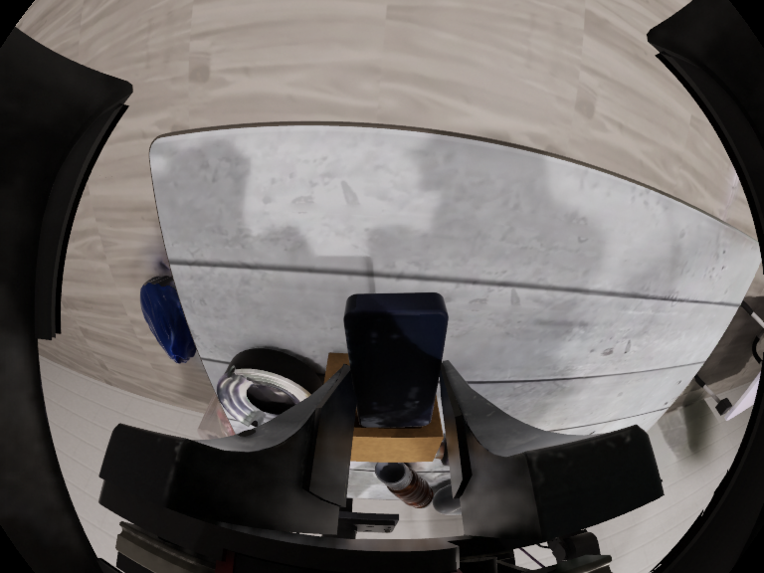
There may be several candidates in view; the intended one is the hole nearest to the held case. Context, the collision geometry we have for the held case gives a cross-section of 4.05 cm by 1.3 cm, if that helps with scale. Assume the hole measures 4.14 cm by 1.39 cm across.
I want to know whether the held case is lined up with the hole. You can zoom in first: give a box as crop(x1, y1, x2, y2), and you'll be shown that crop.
crop(260, 270, 490, 500)
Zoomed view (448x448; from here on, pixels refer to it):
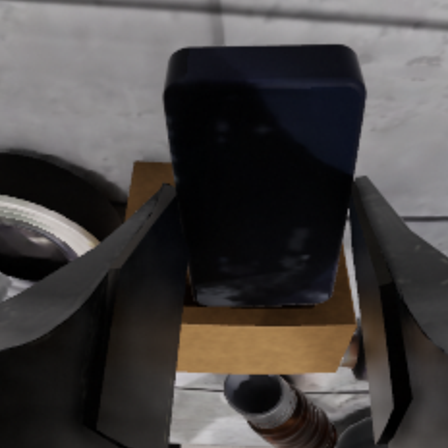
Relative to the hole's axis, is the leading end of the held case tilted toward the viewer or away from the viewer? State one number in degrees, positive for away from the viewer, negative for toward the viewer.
3.6
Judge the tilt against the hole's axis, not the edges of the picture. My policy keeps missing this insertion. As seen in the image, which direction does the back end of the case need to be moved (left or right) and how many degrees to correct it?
Right, 4.9 degrees
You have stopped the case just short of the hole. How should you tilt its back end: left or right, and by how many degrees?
Right, 4.9°
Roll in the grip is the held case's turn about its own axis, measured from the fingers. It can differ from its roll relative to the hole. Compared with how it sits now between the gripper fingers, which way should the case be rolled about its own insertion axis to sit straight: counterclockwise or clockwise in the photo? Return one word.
clockwise
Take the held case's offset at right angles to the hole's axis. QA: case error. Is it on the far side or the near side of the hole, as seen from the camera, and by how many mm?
Near side, 2 mm
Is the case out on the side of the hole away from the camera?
No
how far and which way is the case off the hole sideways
5 mm right
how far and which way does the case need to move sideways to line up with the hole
5 mm left
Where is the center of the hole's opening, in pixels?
(247, 289)
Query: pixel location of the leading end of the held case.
(262, 289)
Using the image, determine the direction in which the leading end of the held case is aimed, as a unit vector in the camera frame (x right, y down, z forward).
[0.02, 0.82, 0.58]
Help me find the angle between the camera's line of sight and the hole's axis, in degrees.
33.5°
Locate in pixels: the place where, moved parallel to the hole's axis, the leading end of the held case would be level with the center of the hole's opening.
(260, 297)
